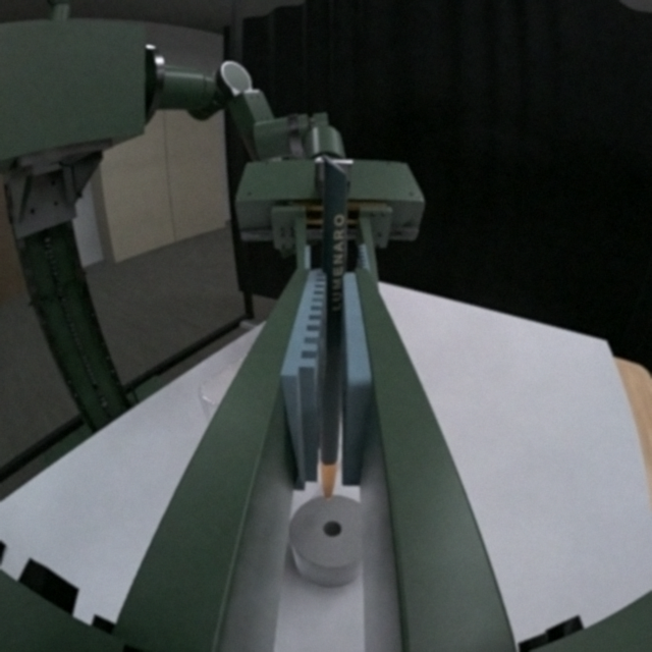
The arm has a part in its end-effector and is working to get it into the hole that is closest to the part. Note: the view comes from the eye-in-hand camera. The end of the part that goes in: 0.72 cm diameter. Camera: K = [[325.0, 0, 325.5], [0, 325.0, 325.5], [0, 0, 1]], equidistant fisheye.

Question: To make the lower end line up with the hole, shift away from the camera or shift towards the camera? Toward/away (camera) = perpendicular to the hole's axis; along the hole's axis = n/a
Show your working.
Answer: Lower end at (327, 500), hole at (332, 528)
Gap along the axis ≈ 19.2 mm
Pushed straight in, it lands at (327, 516)
Its miss has a component of 12.1 px away from the camera
Scale that way ≈ 1.54 px/mm
Offset = 12.1 / 1.54 = 7.9 mm
Final answer: towards
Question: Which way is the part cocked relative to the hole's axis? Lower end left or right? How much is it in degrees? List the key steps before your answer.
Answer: Lower end at (327, 500)
50 mm back along its center line: (329, 447)
If it were straight, that would be at (328, 438)
The difference has a component of 1.6 px right
At about 2.53 px/mm, that's 1.6 / 2.53 = 0.6 mm
Its upper end leans asin(0.6 / 50) = 1° that way, so its lower end points left
Final answer: 1 degree left
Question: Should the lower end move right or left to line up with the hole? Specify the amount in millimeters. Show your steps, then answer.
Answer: Lower end at (327, 500), hole at (332, 528)
Gap along the axis ≈ 19.2 mm
Pushed straight in, it lands at (327, 516)
Its miss has a component of 4.9 px left
Scale that way ≈ 1.83 px/mm
Offset = 4.9 / 1.83 = 2.7 mm
Final answer: 2.7 mm right
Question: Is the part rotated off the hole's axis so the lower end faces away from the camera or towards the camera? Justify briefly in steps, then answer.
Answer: If it were straight, the part would be seen about 30° from end-on
It's seen about 25° from end-on
Its upper end leans 30 - 25 = 5° towards the camera, so its lower end points away from the camera
Final answer: away
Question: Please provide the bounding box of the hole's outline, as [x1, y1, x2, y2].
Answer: [323, 521, 341, 536]
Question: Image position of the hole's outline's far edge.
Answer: (332, 521)
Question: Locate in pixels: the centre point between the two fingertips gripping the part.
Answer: (332, 313)
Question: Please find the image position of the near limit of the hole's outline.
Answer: (332, 536)
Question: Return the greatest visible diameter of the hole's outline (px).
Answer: 19
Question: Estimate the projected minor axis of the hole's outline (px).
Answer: 16
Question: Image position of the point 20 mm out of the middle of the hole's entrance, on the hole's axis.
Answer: (332, 512)
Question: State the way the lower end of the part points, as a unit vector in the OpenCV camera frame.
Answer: [-0.01, 0.82, 0.57]
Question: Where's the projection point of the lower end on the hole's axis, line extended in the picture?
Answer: (332, 513)
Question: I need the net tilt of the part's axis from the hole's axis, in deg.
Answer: 6
